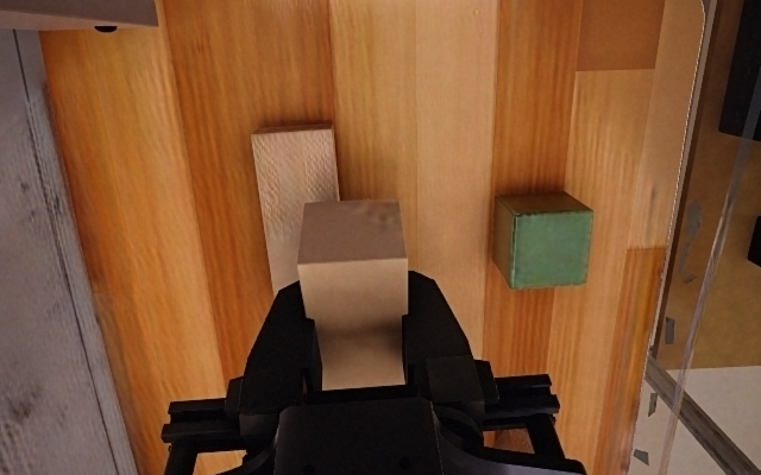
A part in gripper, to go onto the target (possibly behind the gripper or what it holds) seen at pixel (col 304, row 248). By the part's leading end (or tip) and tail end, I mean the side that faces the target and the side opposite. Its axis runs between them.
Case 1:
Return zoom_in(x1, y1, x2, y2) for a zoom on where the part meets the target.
zoom_in(90, 60, 460, 430)
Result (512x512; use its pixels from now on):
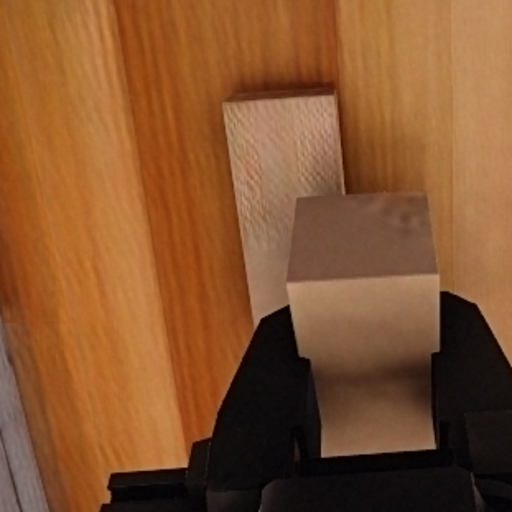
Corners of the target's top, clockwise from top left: (220, 100), (335, 93), (361, 396), (263, 402)
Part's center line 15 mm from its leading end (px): (371, 338)
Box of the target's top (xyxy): [220, 93, 361, 402]
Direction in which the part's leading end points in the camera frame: [-0.05, -0.62, 0.78]
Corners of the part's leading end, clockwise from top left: (295, 195), (427, 188), (430, 373), (324, 380)
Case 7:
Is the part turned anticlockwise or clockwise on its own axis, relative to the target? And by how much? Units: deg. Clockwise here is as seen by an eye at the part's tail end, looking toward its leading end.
0°
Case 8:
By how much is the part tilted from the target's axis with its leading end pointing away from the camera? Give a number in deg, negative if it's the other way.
-17
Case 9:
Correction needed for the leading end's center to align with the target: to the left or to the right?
Left
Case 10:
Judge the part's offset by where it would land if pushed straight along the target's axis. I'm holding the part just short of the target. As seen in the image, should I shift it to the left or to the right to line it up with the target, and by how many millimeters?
To the left, 20.5 mm
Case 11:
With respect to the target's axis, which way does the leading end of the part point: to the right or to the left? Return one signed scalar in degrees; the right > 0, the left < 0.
-4
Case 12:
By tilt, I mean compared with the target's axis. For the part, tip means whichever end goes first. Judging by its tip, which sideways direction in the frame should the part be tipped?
Right
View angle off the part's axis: 42°
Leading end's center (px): (370, 294)
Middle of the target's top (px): (296, 260)
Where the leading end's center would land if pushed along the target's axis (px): (370, 258)
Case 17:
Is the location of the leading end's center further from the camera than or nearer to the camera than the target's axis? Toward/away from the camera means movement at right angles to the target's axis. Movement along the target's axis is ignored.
Nearer
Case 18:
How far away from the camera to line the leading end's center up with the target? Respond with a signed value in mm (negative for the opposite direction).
3.9
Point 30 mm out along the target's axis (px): (283, 306)
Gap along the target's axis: 24.6 mm
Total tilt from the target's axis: 18°
